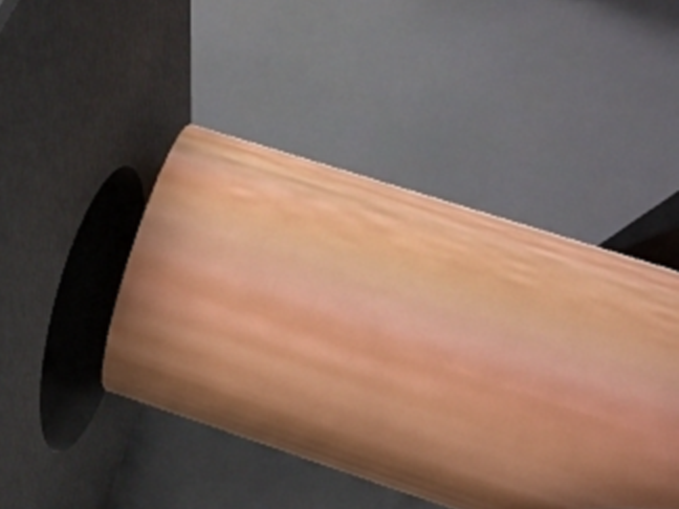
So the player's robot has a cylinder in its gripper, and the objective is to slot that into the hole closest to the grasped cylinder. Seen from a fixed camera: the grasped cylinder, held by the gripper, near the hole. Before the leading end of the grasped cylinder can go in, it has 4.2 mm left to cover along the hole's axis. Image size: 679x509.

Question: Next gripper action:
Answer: Swing the cylinder's rear end 4.2° up in the image and 5.6° towards the camera, pivoting on its leading end. Shift the cylinder 9.7 mm down in the image and 6.3 mm towards the camera. Then slide it straight in.
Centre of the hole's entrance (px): x=98, y=310
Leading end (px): x=148, y=258
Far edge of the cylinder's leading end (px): x=162, y=265
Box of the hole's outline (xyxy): [40, 165, 144, 452]
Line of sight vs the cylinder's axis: 82.9°
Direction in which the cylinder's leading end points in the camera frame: [-0.94, -0.31, 0.11]
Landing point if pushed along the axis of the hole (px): x=123, y=252
